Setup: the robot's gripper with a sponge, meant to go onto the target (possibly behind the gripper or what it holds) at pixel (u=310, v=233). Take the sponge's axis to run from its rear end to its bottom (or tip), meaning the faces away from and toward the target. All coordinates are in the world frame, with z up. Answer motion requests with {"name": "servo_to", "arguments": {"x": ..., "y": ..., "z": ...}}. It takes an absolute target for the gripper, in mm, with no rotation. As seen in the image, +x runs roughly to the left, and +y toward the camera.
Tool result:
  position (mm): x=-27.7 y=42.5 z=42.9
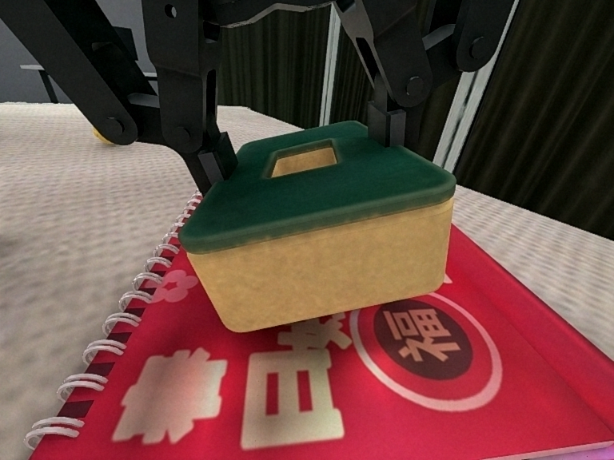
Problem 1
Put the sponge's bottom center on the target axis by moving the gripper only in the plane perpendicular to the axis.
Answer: {"name": "servo_to", "arguments": {"x": -26.0, "y": 22.6, "z": 42.9}}
